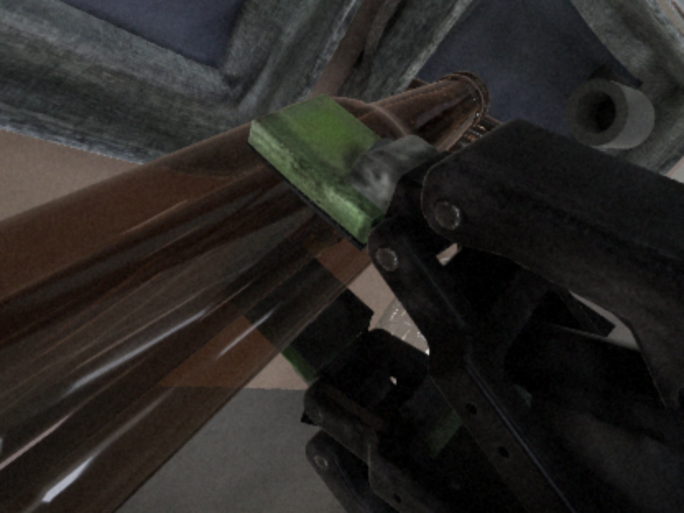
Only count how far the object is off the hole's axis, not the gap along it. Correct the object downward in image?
No
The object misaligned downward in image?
Yes
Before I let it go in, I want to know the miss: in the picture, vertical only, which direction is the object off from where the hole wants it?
Down
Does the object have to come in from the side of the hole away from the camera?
No
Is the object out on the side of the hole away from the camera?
No
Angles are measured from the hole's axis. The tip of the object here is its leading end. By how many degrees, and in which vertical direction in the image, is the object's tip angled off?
21° up
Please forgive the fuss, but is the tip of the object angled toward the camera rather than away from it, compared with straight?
No
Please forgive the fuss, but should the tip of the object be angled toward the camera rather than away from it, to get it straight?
Yes
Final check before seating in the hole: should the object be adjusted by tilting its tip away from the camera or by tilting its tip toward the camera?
It should be adjusted by tilting its tip 19° toward the camera.
